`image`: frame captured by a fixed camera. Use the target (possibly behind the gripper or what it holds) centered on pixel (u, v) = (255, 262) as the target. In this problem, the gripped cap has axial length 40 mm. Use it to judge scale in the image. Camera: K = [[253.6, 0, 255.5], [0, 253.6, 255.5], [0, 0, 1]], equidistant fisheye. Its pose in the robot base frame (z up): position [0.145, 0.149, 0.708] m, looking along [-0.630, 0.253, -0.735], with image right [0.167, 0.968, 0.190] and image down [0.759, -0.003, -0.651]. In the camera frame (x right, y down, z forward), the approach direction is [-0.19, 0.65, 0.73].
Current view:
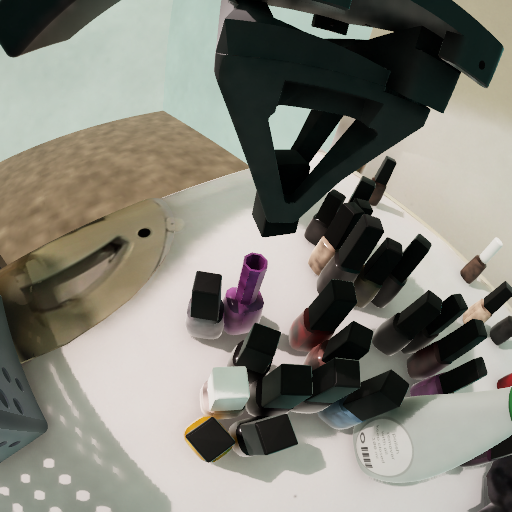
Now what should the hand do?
Tilt the gripped cap's top 4° to the right and 2° away from the viewer, pivoting on its leading end. Shift the gripped cap 2.9 mm to the left and 9.0 mm toward the viewer. Then push it straight on.
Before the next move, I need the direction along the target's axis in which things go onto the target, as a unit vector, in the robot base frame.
[0.00, 0.00, -1.00]
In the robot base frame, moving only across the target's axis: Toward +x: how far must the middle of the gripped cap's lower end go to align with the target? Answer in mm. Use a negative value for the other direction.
+7.2
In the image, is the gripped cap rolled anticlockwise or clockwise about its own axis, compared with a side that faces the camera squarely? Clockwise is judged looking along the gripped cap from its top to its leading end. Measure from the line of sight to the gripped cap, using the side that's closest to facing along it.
Anticlockwise
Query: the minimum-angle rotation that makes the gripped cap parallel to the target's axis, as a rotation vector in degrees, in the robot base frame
[-5, 0, 0]
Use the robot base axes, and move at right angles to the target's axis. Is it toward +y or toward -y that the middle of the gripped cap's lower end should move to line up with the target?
-y
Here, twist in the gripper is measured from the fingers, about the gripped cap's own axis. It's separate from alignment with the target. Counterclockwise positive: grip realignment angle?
-10°
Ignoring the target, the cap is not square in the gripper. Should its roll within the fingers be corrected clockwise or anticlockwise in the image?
Clockwise
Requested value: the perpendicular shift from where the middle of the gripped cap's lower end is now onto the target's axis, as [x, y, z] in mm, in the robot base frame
[7.2, -6.2, 0.0]
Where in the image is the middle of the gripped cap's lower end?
x=273, y=222
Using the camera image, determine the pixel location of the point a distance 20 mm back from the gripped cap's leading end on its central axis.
x=280, y=192
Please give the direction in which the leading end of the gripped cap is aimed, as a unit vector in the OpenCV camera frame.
[-0.11, 0.64, 0.76]
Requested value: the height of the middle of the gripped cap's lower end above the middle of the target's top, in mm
24.8
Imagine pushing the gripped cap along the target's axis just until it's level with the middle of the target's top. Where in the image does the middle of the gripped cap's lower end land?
x=263, y=252
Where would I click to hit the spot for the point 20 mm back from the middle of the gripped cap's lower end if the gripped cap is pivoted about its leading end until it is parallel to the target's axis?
x=283, y=192
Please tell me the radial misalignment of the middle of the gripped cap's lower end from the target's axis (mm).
9.5
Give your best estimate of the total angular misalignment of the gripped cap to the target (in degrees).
5
